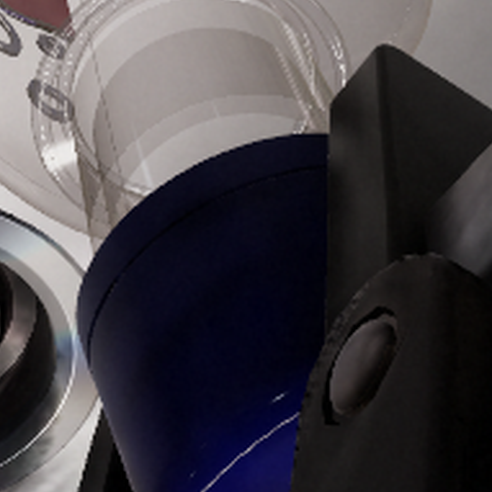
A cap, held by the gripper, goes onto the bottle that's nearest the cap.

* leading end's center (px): [259, 272]
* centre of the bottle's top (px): [240, 223]
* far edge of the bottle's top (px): [277, 327]
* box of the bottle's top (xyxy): [92, 95, 377, 337]
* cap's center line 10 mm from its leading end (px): [303, 362]
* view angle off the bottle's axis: 36.1°
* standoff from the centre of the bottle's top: 4.4 mm
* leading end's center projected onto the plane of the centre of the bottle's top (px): [248, 243]
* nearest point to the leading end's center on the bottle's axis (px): [250, 252]

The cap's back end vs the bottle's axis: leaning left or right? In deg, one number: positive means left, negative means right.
-4.8

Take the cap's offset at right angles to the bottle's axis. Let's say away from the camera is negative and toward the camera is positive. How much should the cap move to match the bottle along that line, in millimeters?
+2.3 mm

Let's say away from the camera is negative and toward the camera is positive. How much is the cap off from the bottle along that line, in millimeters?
-2.3 mm

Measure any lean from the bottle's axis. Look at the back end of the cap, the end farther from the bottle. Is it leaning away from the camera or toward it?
Away
